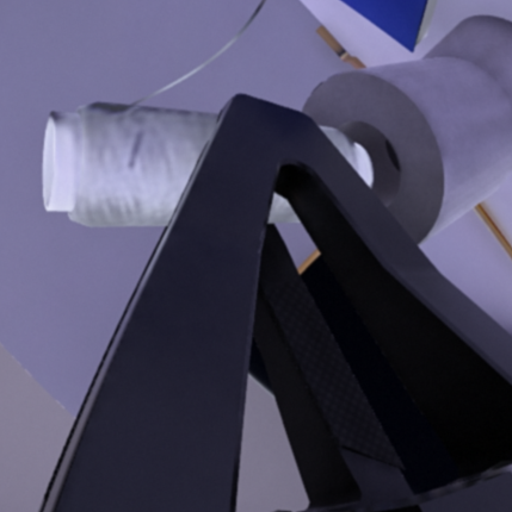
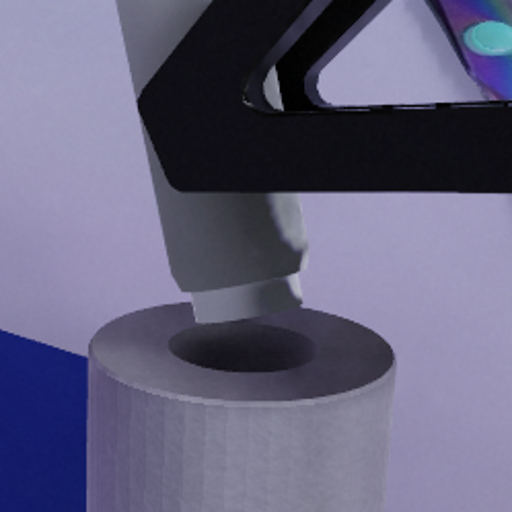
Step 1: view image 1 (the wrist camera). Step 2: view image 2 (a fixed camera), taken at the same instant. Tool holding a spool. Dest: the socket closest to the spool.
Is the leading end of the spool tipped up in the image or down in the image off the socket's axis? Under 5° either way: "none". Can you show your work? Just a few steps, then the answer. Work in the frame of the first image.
Leading end at (348, 176)
50 mm back along its center line: (98, 164)
If it were straight, that would be at (119, 270)
The difference has a component of 107.0 px up in the image
At about 6.8 px/mm, that's 107.0 / 6.8 = 15.7 mm
Its back end leans asin(15.7 / 50) = 18° that way, so its leading end points down in the image
=> Down

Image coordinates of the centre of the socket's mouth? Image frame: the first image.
(361, 167)

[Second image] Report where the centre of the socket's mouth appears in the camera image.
(243, 346)

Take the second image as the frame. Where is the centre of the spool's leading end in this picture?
(249, 313)

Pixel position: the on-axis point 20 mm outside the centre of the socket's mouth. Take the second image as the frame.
(250, 200)

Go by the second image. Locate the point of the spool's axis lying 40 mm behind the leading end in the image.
(191, 10)

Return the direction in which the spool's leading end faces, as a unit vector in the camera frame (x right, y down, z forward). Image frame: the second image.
[0.19, 0.97, 0.14]

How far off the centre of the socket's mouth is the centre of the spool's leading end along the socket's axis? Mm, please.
4.8 mm

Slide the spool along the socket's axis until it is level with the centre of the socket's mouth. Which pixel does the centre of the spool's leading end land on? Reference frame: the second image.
(248, 347)

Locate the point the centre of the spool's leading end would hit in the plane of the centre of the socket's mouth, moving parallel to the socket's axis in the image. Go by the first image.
(363, 170)

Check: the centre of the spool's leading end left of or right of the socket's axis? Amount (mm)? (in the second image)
Right, 0.7 mm

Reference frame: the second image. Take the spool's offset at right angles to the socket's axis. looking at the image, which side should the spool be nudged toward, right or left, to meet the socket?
left

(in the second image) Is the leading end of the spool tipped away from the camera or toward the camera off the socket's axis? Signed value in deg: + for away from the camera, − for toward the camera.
-12

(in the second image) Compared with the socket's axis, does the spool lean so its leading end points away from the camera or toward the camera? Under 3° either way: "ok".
Toward
